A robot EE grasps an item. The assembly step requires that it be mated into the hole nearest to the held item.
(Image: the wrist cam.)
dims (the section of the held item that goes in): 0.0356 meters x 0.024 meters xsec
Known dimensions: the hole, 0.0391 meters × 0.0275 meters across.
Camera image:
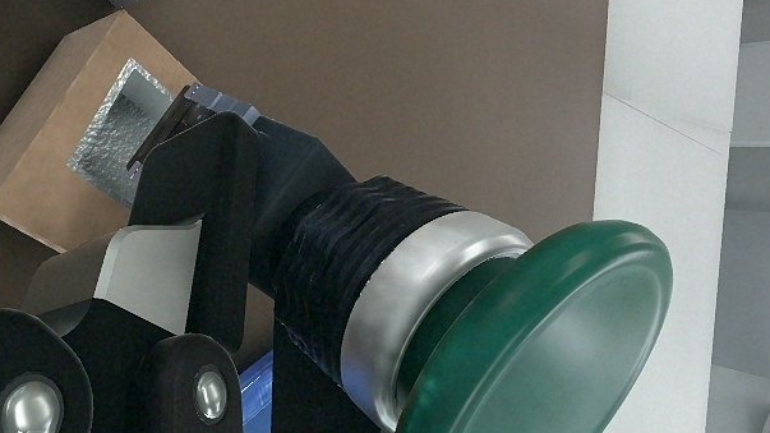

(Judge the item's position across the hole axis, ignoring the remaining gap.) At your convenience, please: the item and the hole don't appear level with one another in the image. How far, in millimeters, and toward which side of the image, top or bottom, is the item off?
Toward the bottom, 1 mm
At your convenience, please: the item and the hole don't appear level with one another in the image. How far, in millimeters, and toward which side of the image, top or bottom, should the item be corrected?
Toward the top, 1 mm
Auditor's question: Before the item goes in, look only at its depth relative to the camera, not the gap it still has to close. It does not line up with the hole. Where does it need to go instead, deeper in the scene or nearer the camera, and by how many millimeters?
Nearer the camera, 2 mm
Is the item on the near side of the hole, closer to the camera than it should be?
No
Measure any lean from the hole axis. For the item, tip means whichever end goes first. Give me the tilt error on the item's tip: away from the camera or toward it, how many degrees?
Away from the camera, 7.5°
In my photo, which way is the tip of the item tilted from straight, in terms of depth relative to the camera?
Away from the camera
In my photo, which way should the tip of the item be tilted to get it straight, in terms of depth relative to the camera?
Toward the camera
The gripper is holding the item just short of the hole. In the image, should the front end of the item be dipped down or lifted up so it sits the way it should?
down
